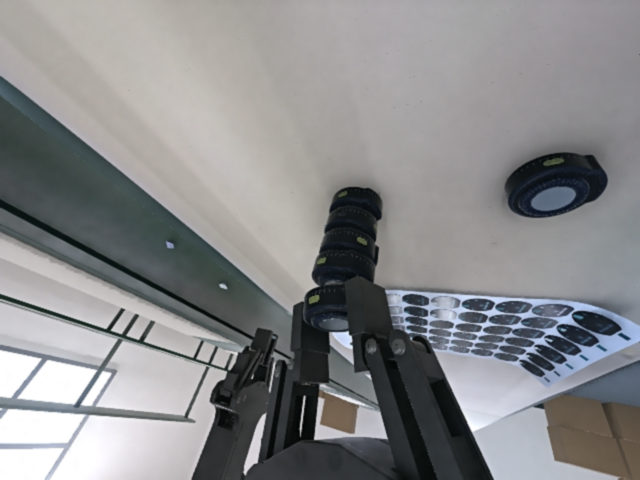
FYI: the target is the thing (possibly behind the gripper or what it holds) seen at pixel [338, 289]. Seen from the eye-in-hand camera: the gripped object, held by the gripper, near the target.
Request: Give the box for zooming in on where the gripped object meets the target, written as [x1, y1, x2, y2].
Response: [280, 250, 380, 350]
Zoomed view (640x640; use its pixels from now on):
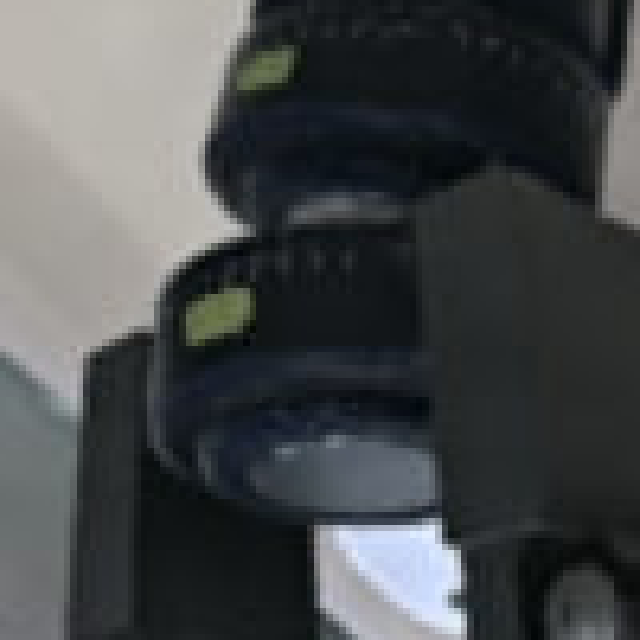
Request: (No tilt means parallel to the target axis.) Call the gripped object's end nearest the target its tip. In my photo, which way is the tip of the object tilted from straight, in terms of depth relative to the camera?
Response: Away from the camera
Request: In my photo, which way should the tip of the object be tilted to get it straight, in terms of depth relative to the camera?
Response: Toward the camera
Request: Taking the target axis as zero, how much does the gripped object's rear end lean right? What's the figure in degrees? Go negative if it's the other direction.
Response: 11
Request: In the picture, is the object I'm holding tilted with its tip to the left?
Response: Yes
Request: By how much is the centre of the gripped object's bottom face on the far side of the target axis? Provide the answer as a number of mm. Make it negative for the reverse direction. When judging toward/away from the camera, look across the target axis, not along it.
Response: -1.6
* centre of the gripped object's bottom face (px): (366, 308)
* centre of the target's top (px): (375, 253)
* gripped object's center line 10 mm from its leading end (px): (367, 444)
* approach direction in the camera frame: [0.23, -0.80, 0.55]
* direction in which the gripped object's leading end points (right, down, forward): [0.03, -0.78, 0.62]
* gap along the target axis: 5.1 mm
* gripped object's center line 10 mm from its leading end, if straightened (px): (339, 444)
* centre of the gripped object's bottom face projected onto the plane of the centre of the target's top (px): (379, 245)
